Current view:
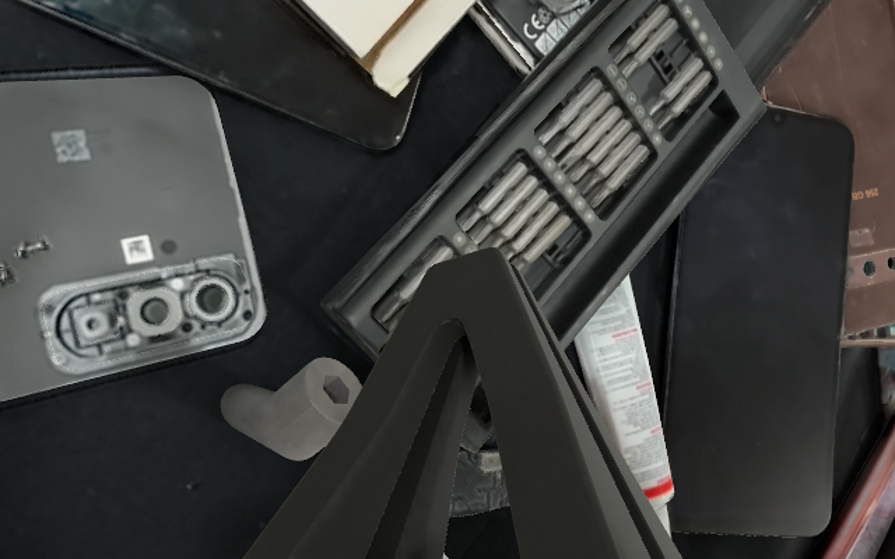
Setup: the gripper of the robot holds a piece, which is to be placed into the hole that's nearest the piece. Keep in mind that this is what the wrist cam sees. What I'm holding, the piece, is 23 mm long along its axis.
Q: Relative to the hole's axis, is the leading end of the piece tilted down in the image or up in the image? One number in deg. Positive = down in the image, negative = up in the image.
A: 6
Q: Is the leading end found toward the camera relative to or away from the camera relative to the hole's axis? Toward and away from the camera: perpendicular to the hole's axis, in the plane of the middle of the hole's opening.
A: Toward
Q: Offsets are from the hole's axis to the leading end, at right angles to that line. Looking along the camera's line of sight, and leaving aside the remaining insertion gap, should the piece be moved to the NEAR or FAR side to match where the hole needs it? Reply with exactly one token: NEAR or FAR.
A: FAR
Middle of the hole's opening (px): (336, 389)
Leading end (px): (380, 351)
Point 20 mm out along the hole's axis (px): (396, 340)
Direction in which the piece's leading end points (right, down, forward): [-0.58, 0.63, 0.52]
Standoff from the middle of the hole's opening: 18.0 mm
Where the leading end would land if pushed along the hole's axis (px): (325, 395)
